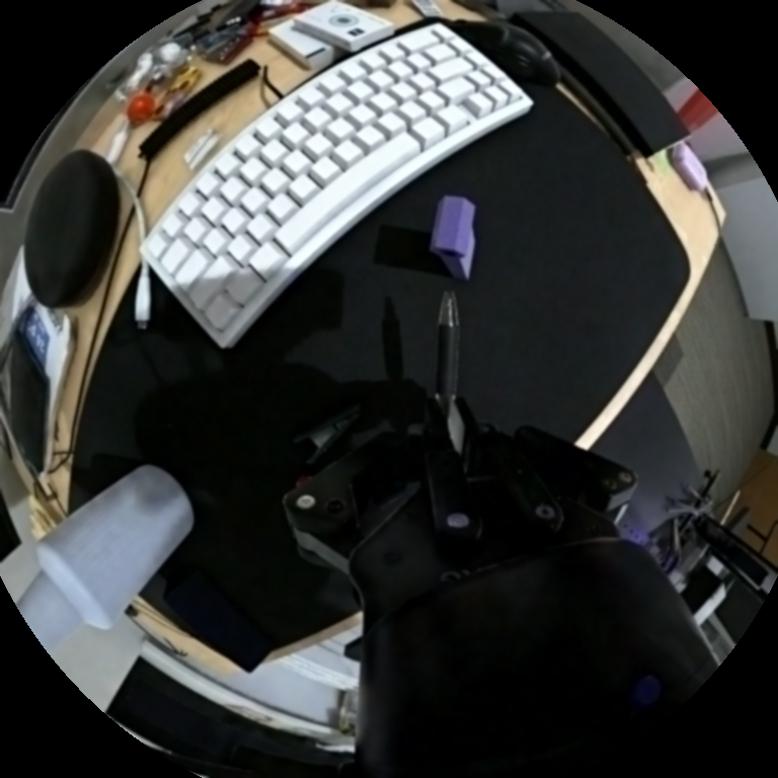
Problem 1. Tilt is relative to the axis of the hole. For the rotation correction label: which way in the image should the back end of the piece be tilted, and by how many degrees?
Left, 11°
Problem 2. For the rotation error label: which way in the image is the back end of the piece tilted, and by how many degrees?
Right, 11°
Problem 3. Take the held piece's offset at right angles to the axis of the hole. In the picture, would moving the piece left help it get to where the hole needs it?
Yes
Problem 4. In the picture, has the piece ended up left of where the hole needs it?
No
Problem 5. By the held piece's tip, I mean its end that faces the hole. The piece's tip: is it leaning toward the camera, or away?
toward
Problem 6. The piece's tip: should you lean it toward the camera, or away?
away
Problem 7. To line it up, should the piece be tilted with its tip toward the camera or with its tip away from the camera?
Tilt it 11° with its tip away from the camera.
